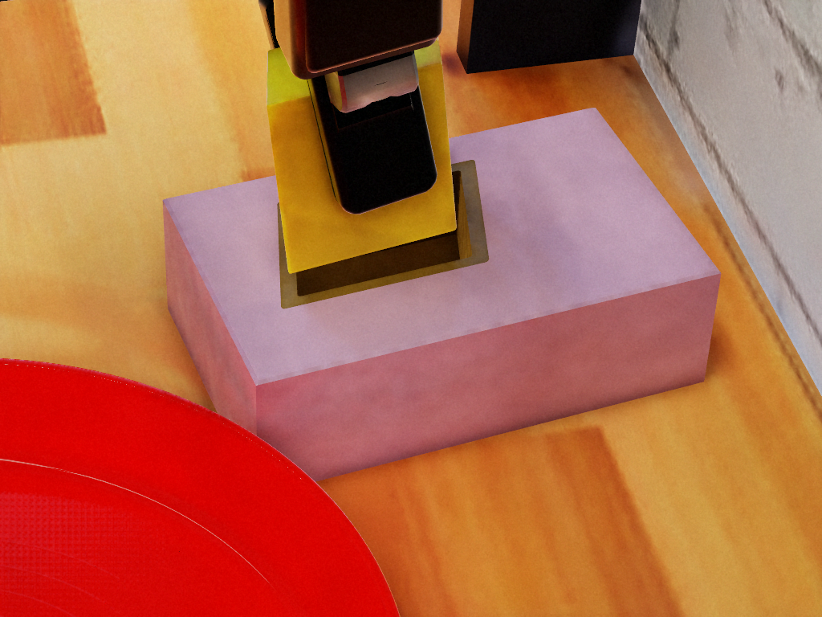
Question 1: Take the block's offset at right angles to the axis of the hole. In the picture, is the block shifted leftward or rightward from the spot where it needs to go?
It's shifted leftward.
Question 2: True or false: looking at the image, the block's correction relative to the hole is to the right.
True
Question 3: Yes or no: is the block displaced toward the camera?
Yes
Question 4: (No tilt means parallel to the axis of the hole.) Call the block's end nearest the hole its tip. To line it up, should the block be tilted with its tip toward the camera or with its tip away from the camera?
Tilt it 11° with its tip away from the camera.
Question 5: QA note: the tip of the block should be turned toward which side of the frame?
Left
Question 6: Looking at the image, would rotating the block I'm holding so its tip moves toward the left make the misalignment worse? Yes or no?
No
